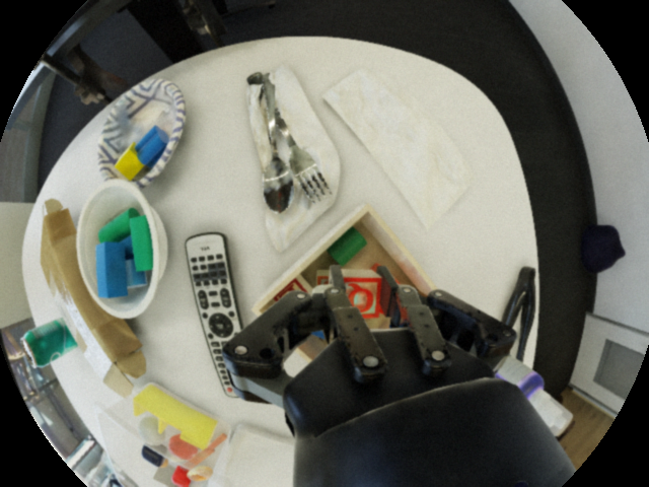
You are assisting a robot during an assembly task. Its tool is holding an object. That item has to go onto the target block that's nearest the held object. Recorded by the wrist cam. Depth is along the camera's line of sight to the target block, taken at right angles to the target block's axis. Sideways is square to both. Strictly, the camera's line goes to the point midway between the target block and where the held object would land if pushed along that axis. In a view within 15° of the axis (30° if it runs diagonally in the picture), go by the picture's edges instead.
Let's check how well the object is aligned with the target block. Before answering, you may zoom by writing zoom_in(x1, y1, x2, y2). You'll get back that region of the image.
zoom_in(290, 220, 400, 330)
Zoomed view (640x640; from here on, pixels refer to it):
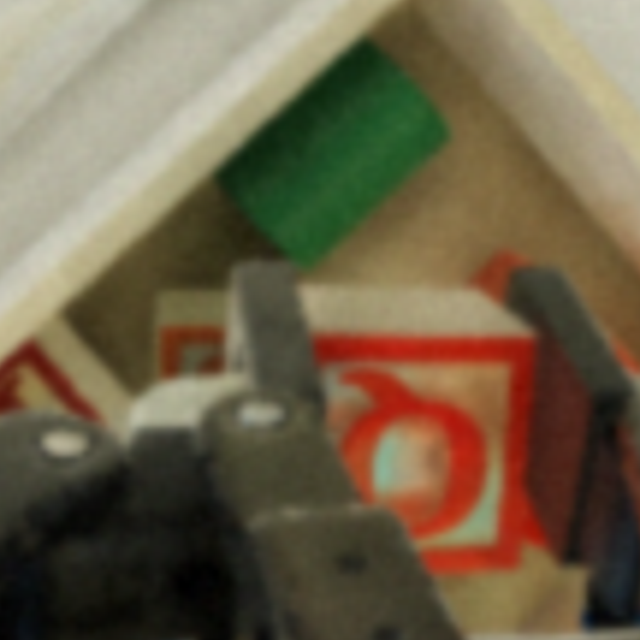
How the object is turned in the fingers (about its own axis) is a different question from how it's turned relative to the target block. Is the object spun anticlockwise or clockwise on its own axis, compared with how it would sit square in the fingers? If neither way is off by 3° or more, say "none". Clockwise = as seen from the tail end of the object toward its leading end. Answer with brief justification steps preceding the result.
Across its leading end, its midline runs from [260, 392] to [473, 393]
Square in the fingers, that would run from [260, 392] to [473, 393]
So it's rolled about 0°
=> none
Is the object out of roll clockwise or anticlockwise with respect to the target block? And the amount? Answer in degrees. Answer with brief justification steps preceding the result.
Across its leading end, its midline runs from [260, 392] to [473, 393]
Matched to the target block, that would run from [260, 393] to [473, 392]
So it's rolled about 0°
=> 0°
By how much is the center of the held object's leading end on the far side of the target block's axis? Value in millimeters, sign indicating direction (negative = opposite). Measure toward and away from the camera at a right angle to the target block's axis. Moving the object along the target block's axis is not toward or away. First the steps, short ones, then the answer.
Leading end at [368, 393], target block at [248, 413]
Gap along the axis ≈ 34.5 mm
Pushed straight on, it lands at [332, 339]
Its miss has a component of 31.2 px nearer to the camera
Scale that way ≈ 5.88 px/mm
Offset = 31.2 / 5.88 = 5.3 mm
=> -5.3
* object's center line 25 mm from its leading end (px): [404, 446]
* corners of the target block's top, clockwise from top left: [158, 322], [343, 325], [334, 499], [154, 498]
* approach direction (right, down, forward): [-0.05, -0.07, 1.00]
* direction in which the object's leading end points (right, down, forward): [-0.05, -0.07, 1.00]
